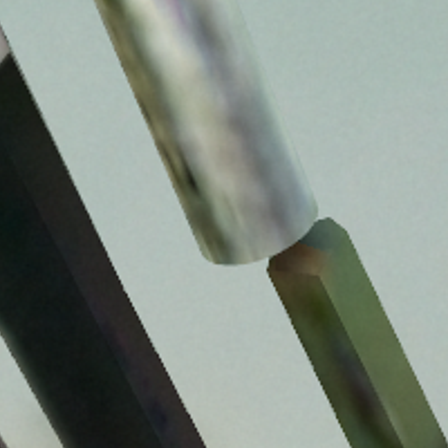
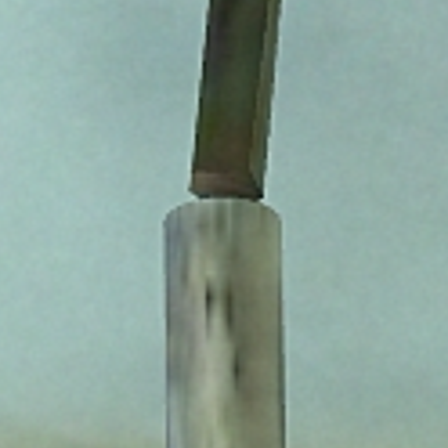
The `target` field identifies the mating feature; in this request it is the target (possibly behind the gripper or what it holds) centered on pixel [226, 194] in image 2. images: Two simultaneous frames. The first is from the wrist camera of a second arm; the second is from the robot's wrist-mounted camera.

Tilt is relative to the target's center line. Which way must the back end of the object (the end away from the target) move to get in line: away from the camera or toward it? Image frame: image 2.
Toward it
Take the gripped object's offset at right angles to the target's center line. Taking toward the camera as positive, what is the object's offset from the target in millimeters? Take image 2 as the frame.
3.7 mm
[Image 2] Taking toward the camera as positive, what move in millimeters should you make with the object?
-3.7 mm
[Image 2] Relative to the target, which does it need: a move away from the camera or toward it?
away
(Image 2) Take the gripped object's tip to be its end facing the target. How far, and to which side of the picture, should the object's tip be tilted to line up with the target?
4° to the right
